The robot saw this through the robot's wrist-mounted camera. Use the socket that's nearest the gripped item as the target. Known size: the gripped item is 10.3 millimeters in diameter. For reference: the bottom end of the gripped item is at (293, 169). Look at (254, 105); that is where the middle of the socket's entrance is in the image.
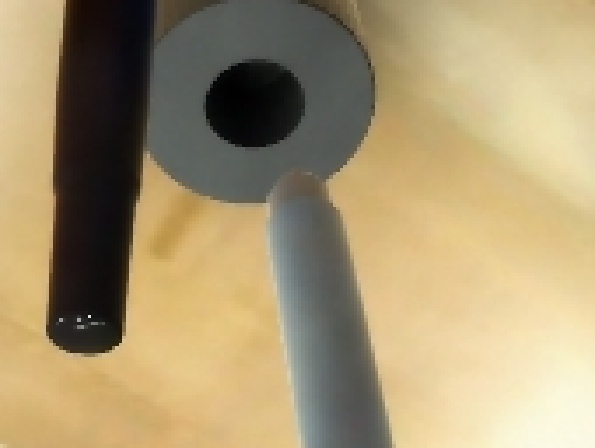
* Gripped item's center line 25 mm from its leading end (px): (313, 276)
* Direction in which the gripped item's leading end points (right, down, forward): [-0.03, -0.61, 0.79]
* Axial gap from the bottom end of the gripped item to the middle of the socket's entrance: 16 mm

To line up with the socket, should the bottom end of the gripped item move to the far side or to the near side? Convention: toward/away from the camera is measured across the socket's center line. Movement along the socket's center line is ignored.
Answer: Near side

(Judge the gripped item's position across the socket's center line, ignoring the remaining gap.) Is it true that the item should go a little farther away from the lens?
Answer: No

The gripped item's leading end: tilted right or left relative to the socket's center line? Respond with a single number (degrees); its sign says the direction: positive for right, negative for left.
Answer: -1

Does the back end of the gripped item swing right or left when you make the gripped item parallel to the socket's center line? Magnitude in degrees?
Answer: 1 degree left

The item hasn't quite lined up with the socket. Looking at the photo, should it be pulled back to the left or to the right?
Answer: It should be pulled back to the left.

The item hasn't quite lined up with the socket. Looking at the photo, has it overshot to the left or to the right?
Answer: It has overshot to the right.
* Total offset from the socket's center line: 4 mm
